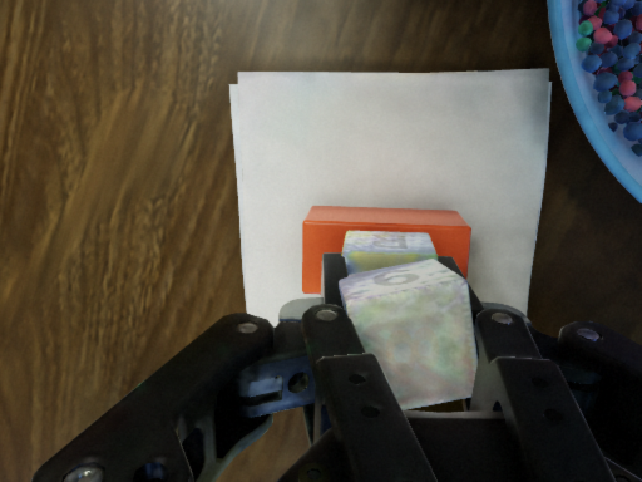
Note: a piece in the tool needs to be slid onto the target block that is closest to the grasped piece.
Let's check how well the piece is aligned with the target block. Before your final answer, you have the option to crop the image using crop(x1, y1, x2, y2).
crop(310, 220, 520, 430)
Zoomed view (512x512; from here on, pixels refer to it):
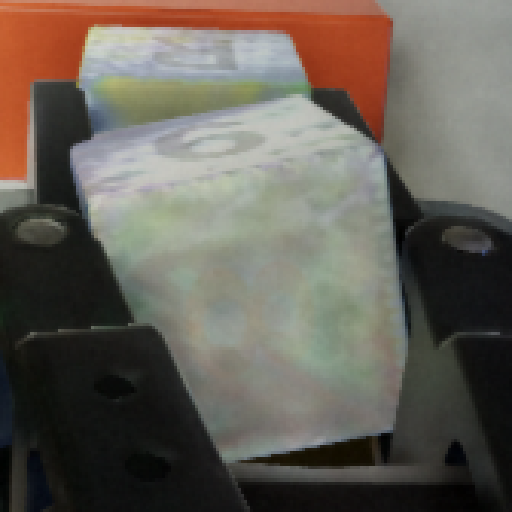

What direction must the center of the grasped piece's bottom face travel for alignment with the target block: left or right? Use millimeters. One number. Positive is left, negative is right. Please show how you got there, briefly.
Leading end at [202, 231], target block at [190, 192]
Gap along the axis ≈ 9.2 mm
Pushed straight on, it lands at [199, 204]
Its miss has a component of 7.7 px right
Scale that way ≈ 7.84 px/mm
Offset = 7.7 / 7.84 = 1.0 mm
Answer: 1.0

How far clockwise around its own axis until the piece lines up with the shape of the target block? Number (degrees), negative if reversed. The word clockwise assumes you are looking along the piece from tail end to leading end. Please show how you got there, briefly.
Across its leading end, its midline runs from [82, 253] to [321, 210]
Matched to the target block, that would run from [80, 232] to [322, 231]
So it's rolled about 10° counterclockwise
Answer: 10

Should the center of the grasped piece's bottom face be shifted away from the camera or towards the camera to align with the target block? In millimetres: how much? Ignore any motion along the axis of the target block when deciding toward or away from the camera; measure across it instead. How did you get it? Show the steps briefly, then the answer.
Leading end at [202, 231], target block at [190, 192]
Gap along the axis ≈ 9.2 mm
Pushed straight on, it lands at [199, 204]
Its miss has a component of 13.3 px away from the camera
Scale that way ≈ 7.33 px/mm
Offset = 13.3 / 7.33 = 1.8 mm
Answer: Towards, 1.8 mm

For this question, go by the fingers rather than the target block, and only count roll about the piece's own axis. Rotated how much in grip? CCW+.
+11°

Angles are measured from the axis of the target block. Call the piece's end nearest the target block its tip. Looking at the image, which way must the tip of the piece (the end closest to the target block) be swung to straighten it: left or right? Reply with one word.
right

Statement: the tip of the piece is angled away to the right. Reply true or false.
false

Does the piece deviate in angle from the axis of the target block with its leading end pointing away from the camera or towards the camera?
Away

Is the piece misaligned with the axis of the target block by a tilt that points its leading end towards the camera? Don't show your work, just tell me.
No
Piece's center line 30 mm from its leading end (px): [256, 318]
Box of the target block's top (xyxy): [72, 77, 314, 302]
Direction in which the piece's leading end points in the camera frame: [-0.04, -0.14, 0.99]
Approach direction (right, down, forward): [0.09, -0.25, 0.96]
